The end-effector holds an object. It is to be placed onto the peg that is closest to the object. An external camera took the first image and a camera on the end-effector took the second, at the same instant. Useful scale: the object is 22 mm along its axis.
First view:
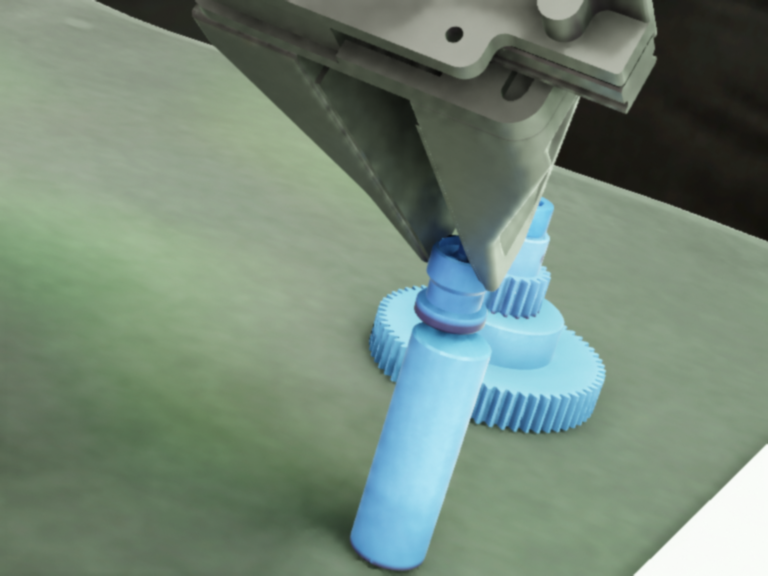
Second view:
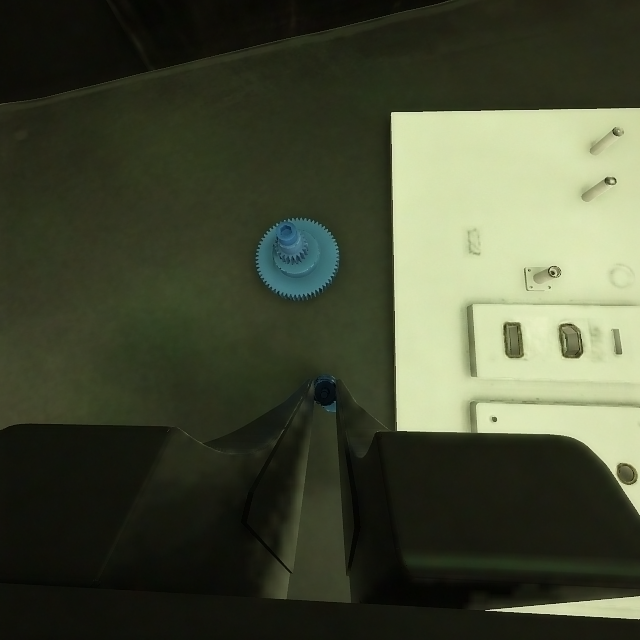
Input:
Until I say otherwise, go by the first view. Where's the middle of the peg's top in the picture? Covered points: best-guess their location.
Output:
(452, 338)

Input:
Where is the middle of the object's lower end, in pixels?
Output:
(448, 317)

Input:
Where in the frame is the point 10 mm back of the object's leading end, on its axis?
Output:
(460, 272)

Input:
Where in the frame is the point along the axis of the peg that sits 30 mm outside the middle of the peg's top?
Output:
(497, 197)

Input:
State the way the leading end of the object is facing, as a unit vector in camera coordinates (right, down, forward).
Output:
[-0.21, 0.88, 0.43]

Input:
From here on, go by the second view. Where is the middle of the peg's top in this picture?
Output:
(333, 396)

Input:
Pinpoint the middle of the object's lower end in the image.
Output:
(326, 387)

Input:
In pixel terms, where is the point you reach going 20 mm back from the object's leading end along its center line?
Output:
(324, 394)

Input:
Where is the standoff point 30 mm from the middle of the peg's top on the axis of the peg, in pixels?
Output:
(333, 403)

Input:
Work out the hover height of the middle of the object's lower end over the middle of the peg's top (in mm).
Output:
2 mm

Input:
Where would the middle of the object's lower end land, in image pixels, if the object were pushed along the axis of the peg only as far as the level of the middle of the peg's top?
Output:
(326, 387)

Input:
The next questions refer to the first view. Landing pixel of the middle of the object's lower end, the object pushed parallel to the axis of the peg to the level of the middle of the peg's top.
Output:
(446, 324)

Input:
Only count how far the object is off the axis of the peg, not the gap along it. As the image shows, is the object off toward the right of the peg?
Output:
No

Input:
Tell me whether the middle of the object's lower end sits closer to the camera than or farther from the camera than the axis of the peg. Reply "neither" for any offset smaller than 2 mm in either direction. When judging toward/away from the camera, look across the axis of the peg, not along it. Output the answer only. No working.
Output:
Farther

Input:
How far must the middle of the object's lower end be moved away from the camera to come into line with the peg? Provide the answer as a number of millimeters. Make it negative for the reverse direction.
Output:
-6

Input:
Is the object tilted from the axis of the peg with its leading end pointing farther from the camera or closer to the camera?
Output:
Farther

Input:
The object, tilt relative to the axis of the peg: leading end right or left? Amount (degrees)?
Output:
Right, 2 degrees

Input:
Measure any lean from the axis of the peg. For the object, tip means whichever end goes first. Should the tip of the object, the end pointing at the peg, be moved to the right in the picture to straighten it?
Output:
No
